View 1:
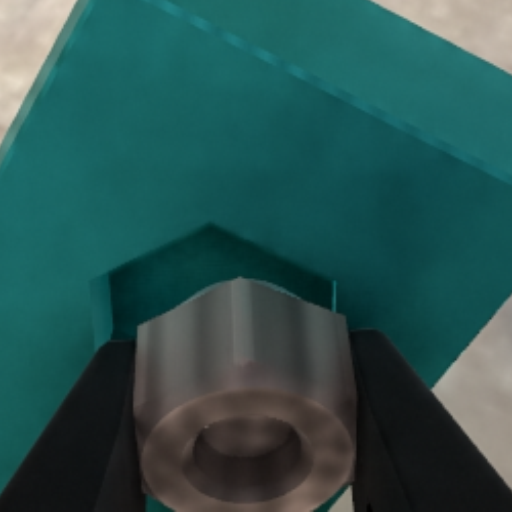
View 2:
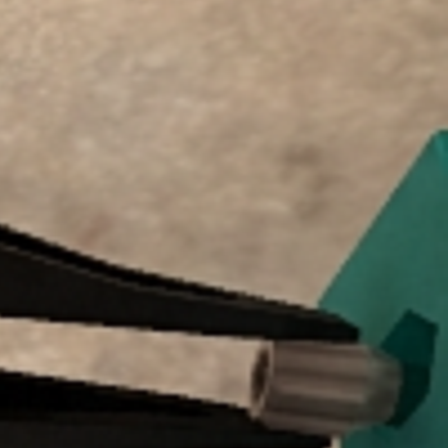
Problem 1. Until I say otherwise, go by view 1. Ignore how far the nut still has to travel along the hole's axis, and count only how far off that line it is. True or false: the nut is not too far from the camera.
True
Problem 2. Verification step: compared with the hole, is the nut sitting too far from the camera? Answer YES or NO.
NO
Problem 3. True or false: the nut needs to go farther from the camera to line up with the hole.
True
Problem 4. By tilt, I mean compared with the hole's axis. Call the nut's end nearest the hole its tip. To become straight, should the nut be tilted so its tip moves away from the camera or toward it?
It should be tilted so its tip moves away from the camera.
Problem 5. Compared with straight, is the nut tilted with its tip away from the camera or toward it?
It's tilted with its tip toward the camera.
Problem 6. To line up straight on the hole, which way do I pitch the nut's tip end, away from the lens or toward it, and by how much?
Away from the lens, 3.8°
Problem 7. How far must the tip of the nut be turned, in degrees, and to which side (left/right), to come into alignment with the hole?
5.6 degrees, right
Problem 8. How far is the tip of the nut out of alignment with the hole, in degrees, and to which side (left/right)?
5.6 degrees, left
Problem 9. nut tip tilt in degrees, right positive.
-5.6
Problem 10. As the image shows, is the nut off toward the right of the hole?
Yes
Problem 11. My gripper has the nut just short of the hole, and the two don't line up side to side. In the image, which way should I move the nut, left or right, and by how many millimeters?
Left, 2.7 mm
